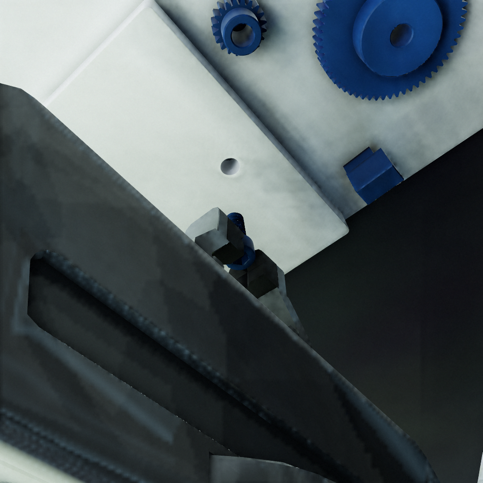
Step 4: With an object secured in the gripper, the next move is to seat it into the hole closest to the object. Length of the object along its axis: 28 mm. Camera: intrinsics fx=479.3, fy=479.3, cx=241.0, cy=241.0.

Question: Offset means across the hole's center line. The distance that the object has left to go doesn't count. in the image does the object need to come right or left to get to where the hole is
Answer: right
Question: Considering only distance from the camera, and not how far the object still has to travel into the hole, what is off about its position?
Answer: It is too far from the camera
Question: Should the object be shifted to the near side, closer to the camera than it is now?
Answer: Yes
